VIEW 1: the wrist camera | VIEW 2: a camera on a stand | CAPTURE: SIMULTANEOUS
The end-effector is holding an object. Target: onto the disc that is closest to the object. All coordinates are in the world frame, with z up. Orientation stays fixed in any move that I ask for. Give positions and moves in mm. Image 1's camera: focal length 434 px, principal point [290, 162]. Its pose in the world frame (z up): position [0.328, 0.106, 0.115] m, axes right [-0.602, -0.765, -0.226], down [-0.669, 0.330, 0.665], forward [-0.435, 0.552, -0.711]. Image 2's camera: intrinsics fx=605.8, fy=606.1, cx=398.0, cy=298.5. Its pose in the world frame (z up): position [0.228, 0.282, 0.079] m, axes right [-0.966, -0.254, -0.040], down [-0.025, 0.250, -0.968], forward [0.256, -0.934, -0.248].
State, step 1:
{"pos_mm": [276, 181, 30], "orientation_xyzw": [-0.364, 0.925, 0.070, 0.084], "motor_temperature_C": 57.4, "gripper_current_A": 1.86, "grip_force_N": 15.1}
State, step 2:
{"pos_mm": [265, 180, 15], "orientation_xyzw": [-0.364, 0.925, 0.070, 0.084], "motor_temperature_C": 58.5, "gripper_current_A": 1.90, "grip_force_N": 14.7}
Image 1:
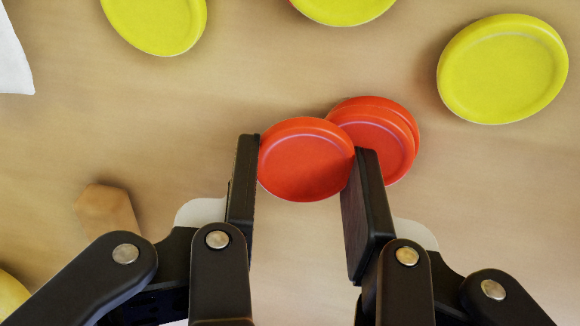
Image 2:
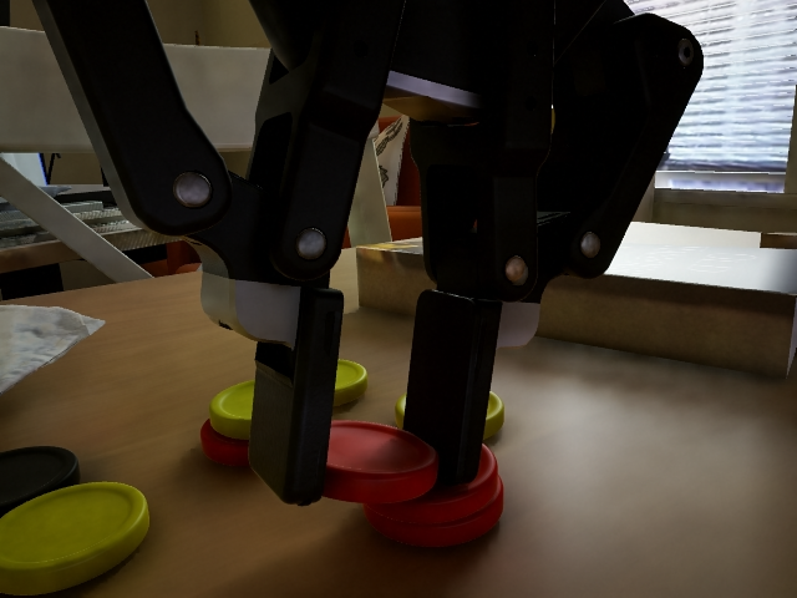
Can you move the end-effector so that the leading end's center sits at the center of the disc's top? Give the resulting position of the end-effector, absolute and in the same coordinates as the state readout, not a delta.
[254, 166, 11]
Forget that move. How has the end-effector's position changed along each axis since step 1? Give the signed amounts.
[-11, -1, -15]
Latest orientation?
[-0.364, 0.925, 0.070, 0.084]
